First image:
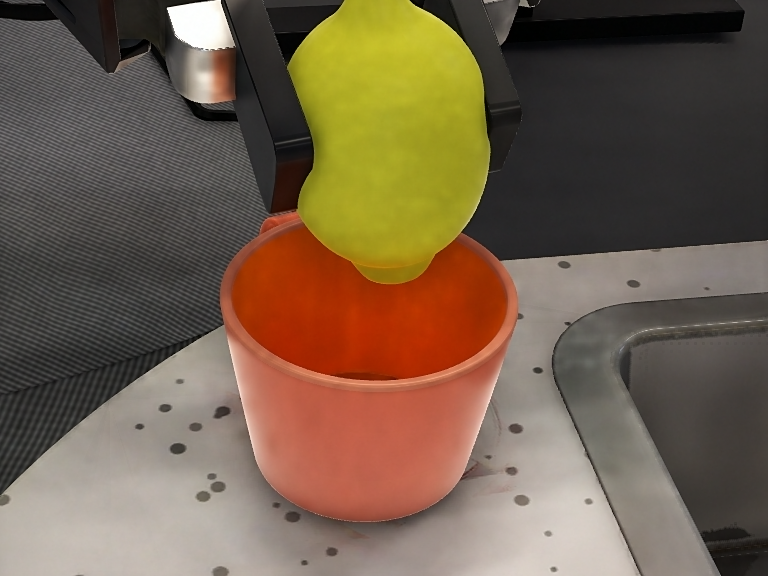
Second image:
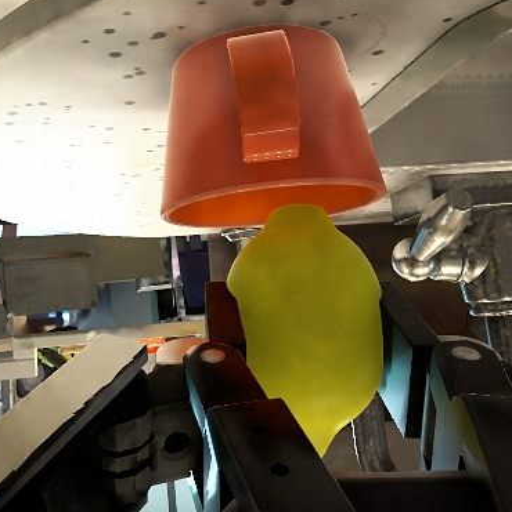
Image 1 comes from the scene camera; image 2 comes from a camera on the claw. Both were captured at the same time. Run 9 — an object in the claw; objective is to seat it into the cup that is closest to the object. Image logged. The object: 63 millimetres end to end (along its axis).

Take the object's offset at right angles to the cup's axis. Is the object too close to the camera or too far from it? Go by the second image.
Too close
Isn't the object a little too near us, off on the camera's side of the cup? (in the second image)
Yes
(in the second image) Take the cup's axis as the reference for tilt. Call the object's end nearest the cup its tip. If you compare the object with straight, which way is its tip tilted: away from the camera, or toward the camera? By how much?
Away from the camera, 5 degrees
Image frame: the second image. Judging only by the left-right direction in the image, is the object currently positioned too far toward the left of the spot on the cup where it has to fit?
No
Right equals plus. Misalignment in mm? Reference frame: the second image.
7 mm
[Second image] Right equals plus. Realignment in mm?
-7 mm
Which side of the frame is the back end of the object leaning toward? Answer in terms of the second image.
Left
